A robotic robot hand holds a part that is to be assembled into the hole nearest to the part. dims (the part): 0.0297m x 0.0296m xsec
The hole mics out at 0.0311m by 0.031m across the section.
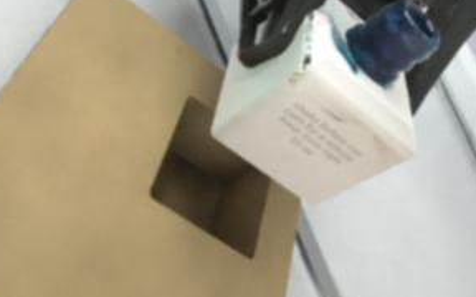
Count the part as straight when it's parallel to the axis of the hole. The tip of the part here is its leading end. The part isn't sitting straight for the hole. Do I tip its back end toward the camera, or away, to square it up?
Toward
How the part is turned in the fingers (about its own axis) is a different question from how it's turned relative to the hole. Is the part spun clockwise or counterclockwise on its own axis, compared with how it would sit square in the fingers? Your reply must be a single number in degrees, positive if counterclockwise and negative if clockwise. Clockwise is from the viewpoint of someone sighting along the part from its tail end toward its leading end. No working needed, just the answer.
0
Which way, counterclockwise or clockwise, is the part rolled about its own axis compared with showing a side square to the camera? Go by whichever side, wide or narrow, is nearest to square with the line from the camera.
counterclockwise
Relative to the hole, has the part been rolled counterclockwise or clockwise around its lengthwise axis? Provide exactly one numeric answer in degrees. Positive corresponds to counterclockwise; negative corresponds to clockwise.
0
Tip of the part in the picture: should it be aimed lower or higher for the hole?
higher
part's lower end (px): (269, 123)
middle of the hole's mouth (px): (219, 173)
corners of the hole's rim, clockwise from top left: (188, 93), (275, 156), (253, 261), (147, 195)
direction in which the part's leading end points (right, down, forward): [-0.65, 0.54, 0.53]
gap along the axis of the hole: 21.6 mm
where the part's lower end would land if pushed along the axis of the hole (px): (213, 156)
